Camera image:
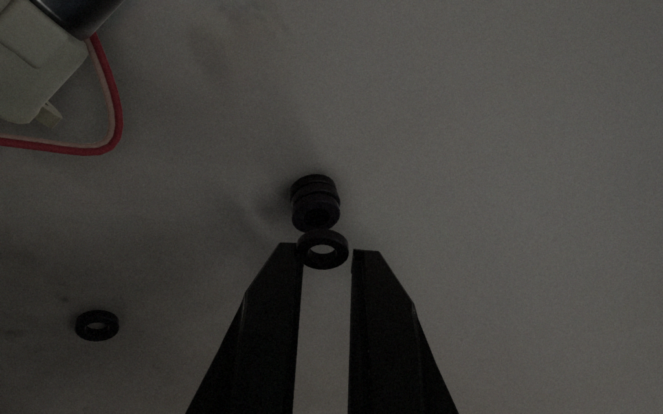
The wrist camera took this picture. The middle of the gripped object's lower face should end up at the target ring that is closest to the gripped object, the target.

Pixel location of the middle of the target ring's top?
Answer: (316,218)
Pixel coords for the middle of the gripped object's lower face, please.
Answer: (322,245)
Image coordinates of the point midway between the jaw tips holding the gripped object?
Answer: (322,248)
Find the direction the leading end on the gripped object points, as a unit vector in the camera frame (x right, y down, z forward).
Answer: [0.01, -0.74, 0.68]
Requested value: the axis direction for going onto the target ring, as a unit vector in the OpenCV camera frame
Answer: [-0.18, -0.72, 0.67]
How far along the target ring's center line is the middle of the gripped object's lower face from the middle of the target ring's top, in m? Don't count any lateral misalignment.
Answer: 0.010 m
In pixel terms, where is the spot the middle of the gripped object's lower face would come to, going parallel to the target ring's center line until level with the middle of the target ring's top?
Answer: (313,206)
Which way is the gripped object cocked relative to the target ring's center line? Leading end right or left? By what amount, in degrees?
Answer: 11 deg right
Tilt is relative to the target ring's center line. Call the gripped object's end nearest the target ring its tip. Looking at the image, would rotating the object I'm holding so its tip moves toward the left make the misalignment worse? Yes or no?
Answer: No
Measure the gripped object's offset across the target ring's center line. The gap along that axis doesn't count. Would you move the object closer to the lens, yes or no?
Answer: No
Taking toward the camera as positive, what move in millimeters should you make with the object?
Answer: -3 mm
